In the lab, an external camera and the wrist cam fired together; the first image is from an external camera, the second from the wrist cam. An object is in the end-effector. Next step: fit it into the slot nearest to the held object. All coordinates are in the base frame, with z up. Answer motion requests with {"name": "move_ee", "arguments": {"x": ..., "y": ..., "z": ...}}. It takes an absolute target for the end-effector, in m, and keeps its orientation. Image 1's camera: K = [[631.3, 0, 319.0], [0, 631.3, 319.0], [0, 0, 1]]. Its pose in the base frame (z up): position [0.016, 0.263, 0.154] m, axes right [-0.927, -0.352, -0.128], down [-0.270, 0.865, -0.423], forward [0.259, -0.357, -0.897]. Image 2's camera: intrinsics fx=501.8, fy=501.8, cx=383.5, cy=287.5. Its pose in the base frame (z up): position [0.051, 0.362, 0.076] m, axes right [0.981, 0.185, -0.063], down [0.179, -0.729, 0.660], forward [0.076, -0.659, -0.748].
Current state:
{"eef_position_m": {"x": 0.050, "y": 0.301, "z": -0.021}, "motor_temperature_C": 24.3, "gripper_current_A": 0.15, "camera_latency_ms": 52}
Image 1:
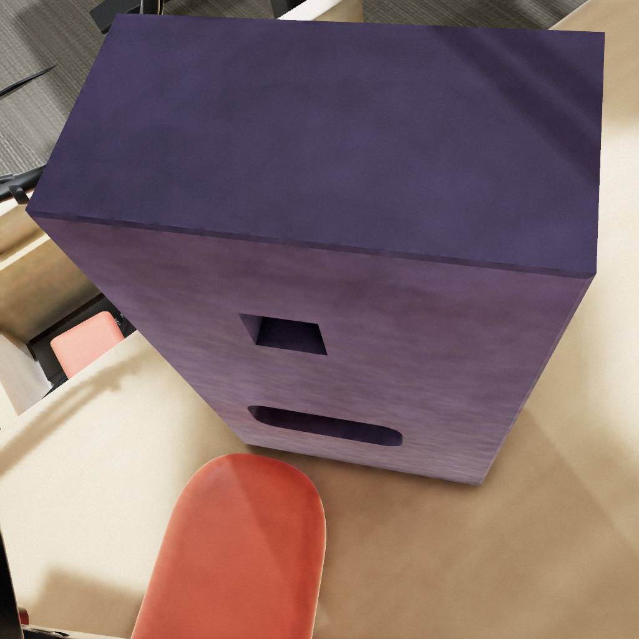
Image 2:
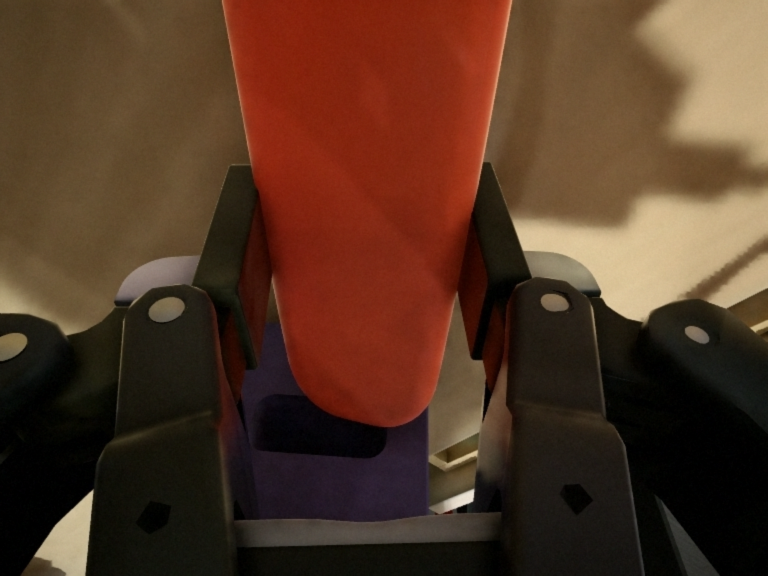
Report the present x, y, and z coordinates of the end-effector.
{"x": 0.050, "y": 0.301, "z": -0.021}

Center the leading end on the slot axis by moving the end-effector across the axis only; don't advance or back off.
{"name": "move_ee", "arguments": {"x": 0.036, "y": 0.299, "z": -0.020}}
